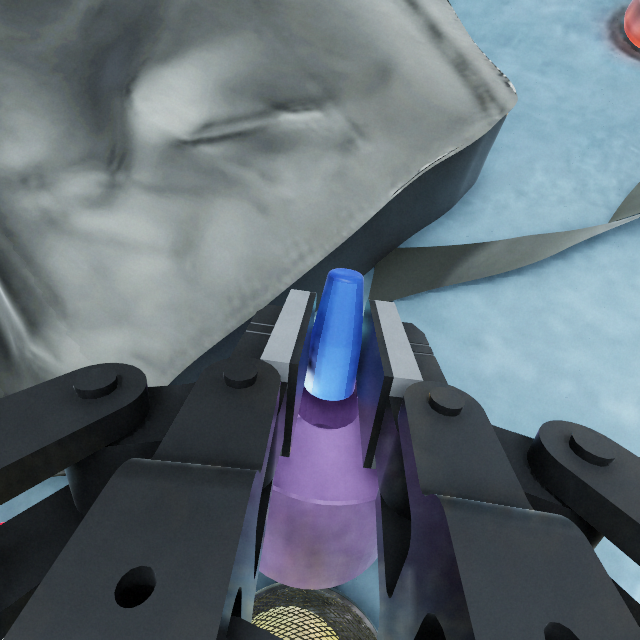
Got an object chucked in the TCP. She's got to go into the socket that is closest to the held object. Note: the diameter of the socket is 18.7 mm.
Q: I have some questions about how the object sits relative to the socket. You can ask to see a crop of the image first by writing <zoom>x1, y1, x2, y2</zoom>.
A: <zoom>160, 230, 420, 490</zoom>
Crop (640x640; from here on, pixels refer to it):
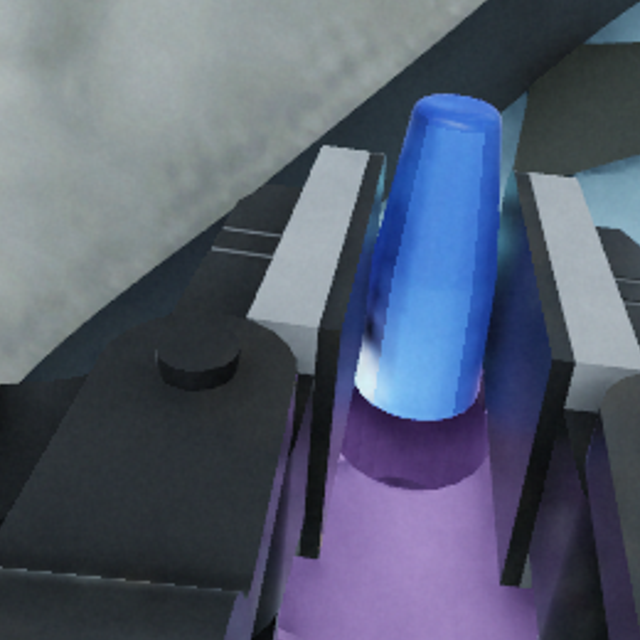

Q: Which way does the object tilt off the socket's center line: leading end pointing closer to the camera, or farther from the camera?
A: Closer

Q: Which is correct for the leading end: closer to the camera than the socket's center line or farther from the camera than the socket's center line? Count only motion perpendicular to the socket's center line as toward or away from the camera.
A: Farther

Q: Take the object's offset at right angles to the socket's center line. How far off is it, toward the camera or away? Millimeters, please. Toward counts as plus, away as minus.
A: -3 mm
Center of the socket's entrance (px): (410, 424)
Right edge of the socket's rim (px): (491, 440)
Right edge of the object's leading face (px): (478, 393)
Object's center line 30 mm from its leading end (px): (454, 138)
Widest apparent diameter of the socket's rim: 164 px
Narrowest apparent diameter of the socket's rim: 120 px
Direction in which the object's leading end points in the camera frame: [-0.12, 0.90, 0.41]
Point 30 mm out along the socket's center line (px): (450, 206)
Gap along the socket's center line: 4 mm
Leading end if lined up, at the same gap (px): (415, 399)
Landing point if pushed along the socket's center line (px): (411, 408)
